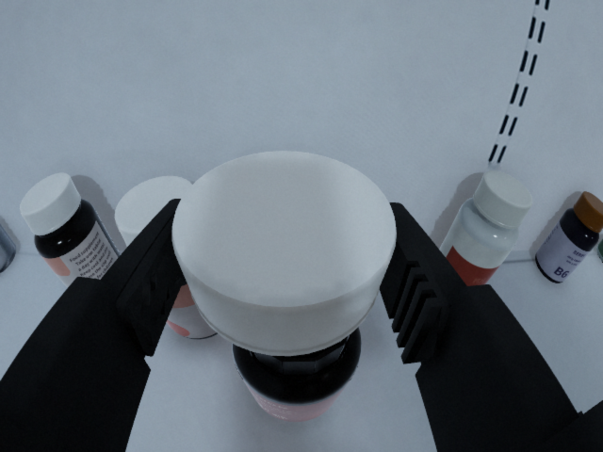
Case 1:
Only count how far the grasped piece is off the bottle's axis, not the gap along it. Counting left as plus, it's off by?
4 mm

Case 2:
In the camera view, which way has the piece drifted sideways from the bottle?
To the left

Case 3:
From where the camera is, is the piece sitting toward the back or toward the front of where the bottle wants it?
front
